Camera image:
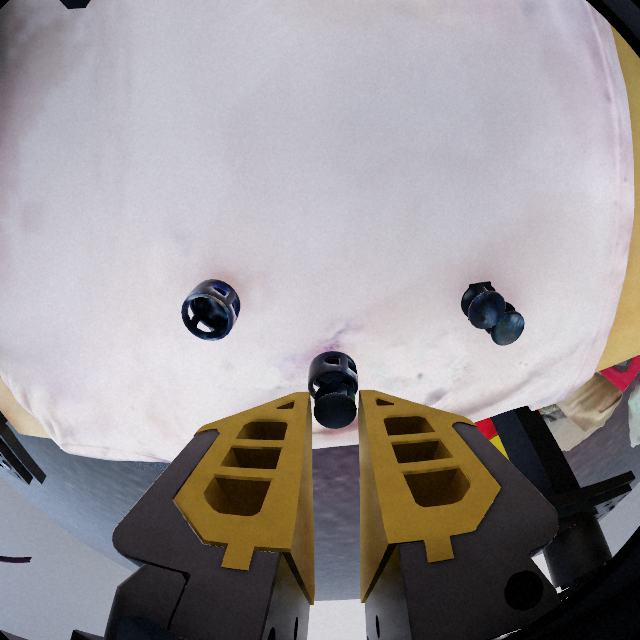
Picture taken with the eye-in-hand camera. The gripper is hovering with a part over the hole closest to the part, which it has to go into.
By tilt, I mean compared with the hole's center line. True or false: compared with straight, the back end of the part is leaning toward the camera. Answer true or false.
true
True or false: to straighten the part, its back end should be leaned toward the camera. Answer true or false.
false
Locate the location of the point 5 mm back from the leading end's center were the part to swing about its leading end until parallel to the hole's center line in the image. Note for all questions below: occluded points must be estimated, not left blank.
(335, 410)
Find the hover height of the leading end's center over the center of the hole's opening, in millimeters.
1.9
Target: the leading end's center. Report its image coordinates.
(334, 399)
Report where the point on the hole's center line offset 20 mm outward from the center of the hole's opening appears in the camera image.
(334, 439)
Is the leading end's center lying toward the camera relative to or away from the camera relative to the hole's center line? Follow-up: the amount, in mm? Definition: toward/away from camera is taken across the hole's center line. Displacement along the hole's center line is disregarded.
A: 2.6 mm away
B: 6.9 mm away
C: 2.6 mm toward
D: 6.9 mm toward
A
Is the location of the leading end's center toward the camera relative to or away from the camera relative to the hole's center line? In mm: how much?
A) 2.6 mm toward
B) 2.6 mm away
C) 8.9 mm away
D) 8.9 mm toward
B
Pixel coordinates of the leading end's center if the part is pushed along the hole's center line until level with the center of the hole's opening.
(334, 394)
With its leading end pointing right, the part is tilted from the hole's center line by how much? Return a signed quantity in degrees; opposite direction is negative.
-0.4
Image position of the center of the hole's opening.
(333, 389)
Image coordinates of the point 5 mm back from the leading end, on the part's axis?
(335, 408)
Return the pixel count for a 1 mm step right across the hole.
3.1
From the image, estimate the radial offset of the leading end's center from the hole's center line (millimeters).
2.6
